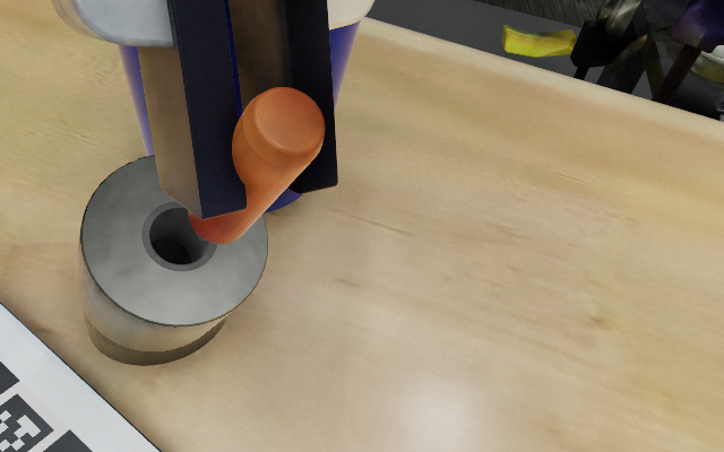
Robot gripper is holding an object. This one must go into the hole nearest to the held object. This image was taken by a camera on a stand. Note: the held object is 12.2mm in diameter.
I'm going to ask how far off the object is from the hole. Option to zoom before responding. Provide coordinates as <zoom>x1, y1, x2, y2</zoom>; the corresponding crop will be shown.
<zoom>110, 70, 340, 300</zoom>
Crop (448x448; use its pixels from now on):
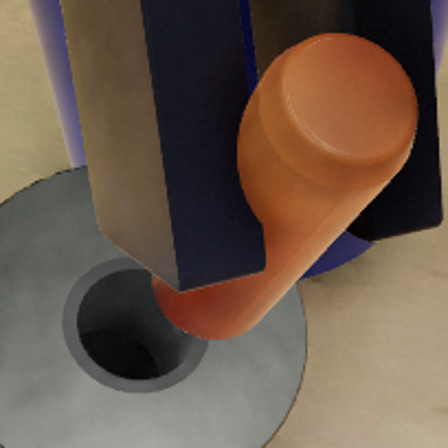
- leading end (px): (211, 284)
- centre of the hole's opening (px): (138, 323)
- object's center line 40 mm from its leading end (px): (340, 110)
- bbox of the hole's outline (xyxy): [77, 269, 196, 380]
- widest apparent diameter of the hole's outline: 121 px
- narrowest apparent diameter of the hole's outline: 110 px
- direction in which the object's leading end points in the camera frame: [-0.44, 0.31, 0.84]
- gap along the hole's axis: 25.7 mm
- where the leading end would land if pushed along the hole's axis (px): (161, 356)
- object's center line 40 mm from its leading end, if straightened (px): (336, 101)
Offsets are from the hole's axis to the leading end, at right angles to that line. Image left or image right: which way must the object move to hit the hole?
Image left
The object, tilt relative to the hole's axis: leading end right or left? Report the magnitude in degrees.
0°
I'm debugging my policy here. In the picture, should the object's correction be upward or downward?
Upward
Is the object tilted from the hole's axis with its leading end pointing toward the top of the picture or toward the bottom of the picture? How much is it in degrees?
up, 1°
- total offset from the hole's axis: 4.9 mm
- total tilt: 1°
